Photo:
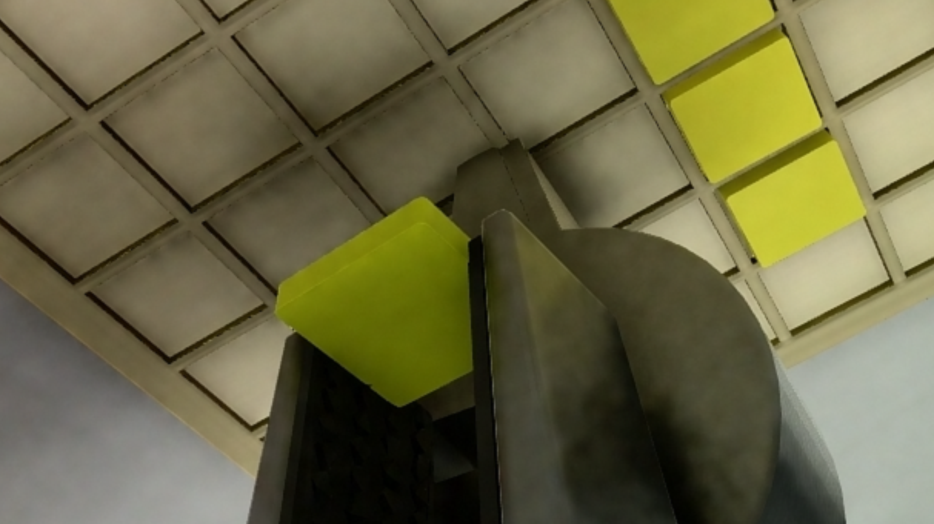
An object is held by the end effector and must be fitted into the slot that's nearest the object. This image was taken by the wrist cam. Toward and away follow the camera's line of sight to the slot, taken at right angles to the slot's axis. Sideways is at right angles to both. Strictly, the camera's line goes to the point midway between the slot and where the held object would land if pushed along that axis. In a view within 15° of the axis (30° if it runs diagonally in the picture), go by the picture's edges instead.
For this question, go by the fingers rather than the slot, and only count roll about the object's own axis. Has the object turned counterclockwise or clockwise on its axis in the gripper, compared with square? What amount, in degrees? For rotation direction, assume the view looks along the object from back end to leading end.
0°

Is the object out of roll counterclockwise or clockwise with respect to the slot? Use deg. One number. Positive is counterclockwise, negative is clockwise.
-1

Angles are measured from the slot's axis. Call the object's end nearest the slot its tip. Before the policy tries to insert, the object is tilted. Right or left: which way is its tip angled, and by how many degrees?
Right, 7 degrees

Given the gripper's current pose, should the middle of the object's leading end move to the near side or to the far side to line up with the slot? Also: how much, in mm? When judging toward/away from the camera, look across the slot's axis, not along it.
0.5 mm to the near side

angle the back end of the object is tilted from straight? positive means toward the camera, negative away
-6°

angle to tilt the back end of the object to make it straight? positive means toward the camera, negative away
+6°
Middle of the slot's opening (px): (524, 419)
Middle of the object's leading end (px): (468, 358)
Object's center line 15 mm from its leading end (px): (397, 298)
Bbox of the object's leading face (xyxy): [397, 304, 546, 410]
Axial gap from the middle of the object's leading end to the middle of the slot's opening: 15.8 mm
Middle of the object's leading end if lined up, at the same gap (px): (471, 359)
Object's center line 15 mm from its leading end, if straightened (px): (412, 294)
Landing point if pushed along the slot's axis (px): (520, 418)
